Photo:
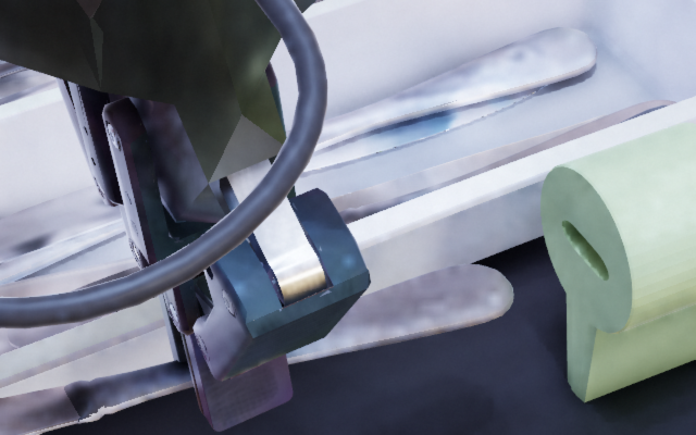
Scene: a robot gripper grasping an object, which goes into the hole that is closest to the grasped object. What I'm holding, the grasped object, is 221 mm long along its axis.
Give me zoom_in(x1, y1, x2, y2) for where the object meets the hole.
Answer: zoom_in(200, 5, 630, 435)
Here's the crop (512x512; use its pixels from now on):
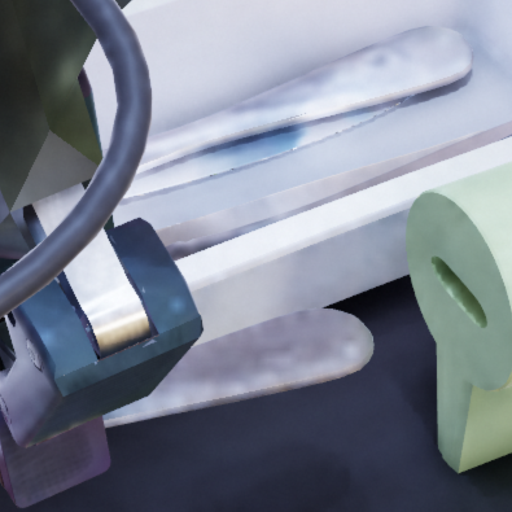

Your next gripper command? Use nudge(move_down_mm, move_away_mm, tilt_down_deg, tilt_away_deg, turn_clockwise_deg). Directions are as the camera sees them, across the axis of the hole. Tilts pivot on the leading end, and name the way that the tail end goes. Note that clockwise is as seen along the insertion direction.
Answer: nudge(-1.1, -1.1, 4, 5, 0)
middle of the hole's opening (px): [458, 291]
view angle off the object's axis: 62.5 degrees
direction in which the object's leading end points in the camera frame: [0.89, -0.23, 0.40]
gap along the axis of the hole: 23 mm
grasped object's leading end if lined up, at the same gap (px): [367, 324]
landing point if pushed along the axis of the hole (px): [458, 297]
